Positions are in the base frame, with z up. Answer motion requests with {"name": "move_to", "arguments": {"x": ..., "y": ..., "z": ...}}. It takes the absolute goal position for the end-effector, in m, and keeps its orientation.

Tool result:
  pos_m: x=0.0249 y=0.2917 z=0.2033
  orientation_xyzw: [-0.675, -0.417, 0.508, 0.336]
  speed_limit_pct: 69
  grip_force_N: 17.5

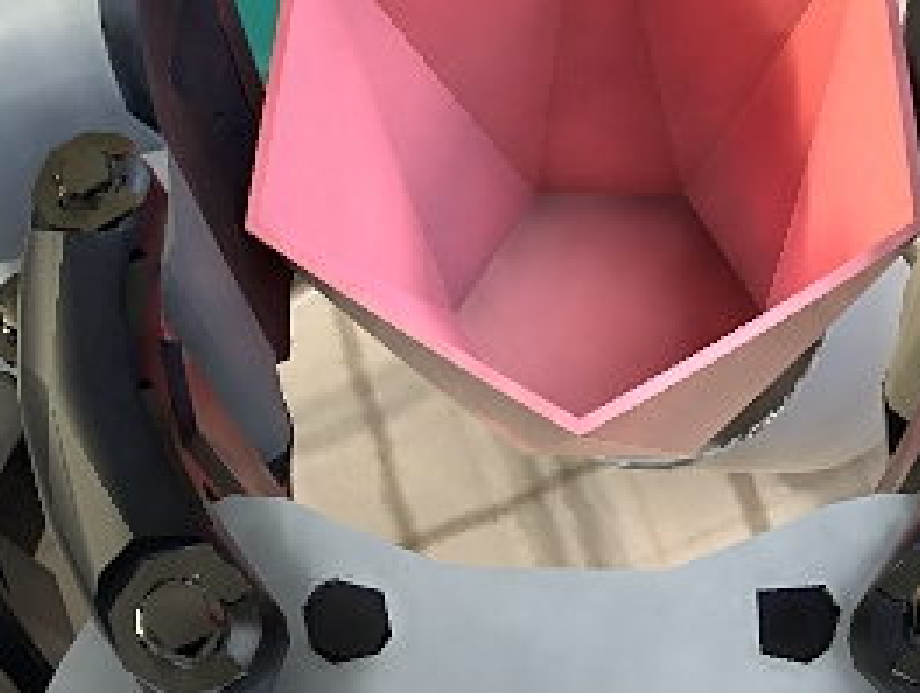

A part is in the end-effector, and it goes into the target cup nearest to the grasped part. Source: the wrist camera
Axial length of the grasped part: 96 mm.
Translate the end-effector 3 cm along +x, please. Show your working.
Now at x=0.0249 y=0.2917 z=0.2033
Move by x=0.0300 y=0.0000 z=0.0000
x: 0.0249 + 0.0300 = 0.0549
y: 0.2917 + 0.0000 = 0.2917
z: 0.2033 + 0.0000 = 0.2033
Answer: {"name": "move_to", "arguments": {"x": 0.0549, "y": 0.2917, "z": 0.2033}}
